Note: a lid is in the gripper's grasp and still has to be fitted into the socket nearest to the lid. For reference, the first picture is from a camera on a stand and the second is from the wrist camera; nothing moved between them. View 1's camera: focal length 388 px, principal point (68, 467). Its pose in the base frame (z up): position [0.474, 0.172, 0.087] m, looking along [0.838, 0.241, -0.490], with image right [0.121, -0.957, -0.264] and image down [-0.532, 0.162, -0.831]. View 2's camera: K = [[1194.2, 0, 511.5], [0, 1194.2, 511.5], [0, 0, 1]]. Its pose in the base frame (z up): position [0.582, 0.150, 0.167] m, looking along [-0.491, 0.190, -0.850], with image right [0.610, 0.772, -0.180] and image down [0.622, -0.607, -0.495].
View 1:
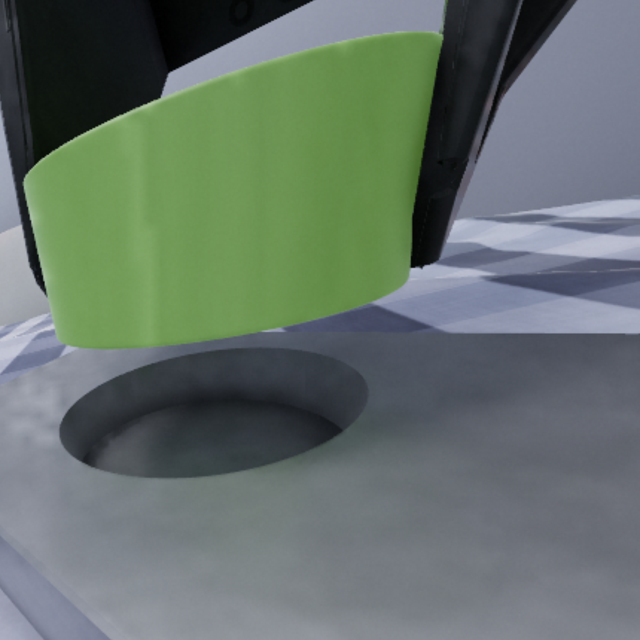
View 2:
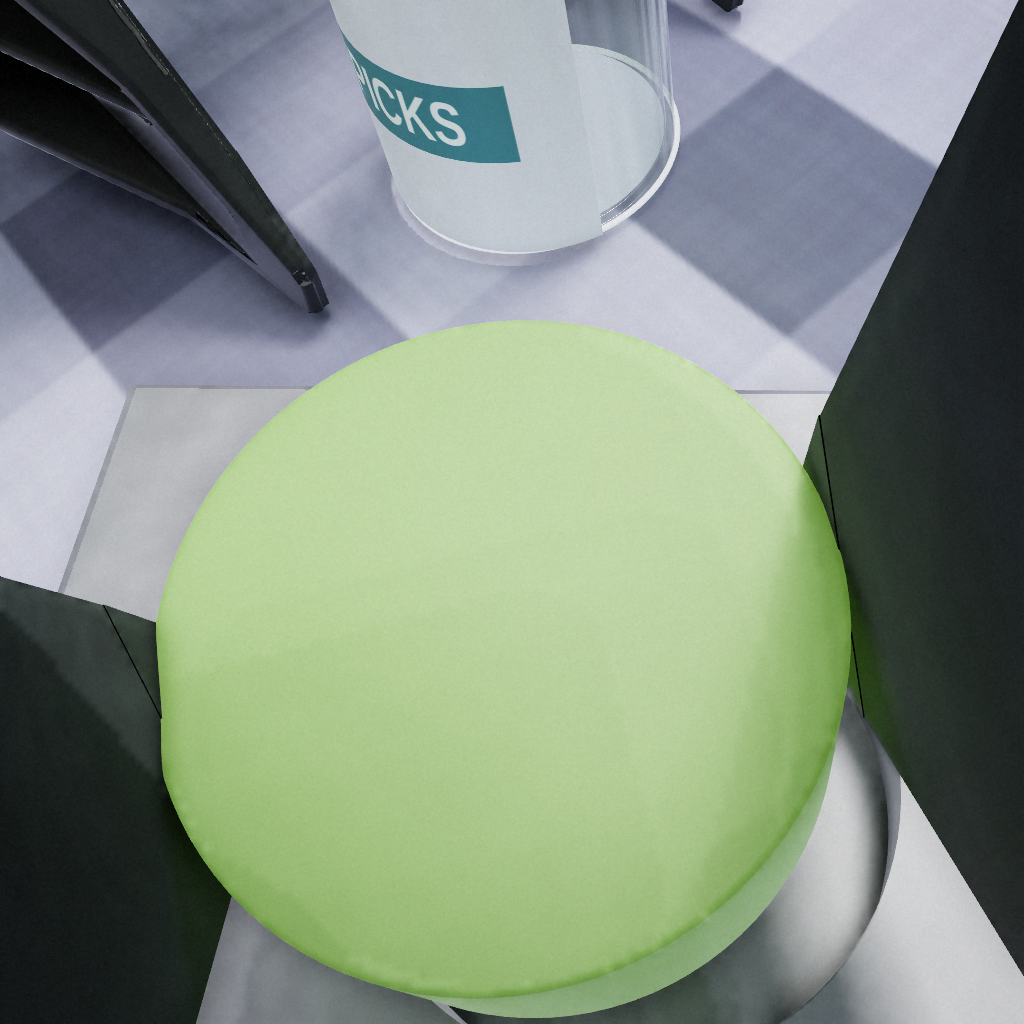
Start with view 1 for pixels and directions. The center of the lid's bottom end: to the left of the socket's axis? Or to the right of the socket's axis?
Right
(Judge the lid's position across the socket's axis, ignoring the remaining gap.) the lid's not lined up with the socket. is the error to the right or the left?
to the right
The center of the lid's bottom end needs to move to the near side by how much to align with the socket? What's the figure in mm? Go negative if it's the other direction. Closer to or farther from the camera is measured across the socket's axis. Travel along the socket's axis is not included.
-2.8
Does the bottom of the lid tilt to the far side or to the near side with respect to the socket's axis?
Near side
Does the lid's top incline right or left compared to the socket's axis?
Right
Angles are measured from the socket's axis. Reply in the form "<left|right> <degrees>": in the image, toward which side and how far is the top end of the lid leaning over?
right 3
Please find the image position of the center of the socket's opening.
(193, 397)
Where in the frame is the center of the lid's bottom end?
(206, 305)
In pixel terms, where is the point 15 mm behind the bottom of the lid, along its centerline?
(201, 195)
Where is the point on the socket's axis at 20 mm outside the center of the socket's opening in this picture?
(180, 287)
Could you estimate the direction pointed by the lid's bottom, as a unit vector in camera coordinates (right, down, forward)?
[0.21, 0.86, 0.46]
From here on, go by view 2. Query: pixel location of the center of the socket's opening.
(611, 768)
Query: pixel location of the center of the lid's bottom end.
(535, 704)
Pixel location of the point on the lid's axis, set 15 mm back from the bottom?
(500, 645)
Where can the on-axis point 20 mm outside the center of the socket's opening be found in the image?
(584, 692)
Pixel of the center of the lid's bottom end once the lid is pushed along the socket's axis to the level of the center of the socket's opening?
(563, 766)
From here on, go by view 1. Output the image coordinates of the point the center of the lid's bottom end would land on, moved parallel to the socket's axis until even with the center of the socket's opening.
(214, 400)
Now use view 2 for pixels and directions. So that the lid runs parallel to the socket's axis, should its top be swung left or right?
Right
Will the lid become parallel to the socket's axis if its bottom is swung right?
No
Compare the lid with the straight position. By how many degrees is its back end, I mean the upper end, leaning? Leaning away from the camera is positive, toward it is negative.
-4°
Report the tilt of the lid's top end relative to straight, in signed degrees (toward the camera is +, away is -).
+4°
